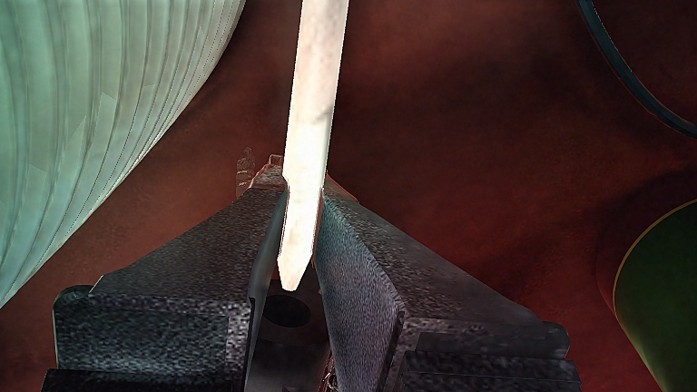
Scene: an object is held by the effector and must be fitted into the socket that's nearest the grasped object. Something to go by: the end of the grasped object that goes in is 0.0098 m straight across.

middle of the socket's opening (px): [285, 310]
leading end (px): [289, 287]
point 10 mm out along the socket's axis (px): [294, 276]
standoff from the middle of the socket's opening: 3.3 mm
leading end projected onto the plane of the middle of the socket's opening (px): [286, 298]
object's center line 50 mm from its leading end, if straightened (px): [337, 100]

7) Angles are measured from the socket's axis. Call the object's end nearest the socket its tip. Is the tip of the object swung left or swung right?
It's swung right.

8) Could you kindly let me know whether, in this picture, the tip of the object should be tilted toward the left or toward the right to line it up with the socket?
The tip should be tilted toward the left.

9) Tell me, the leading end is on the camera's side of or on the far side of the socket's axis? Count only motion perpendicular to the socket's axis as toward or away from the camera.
far side

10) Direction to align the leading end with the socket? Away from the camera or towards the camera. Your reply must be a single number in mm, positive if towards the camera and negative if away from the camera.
5.1

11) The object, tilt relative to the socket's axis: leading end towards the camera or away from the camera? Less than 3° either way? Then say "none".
towards
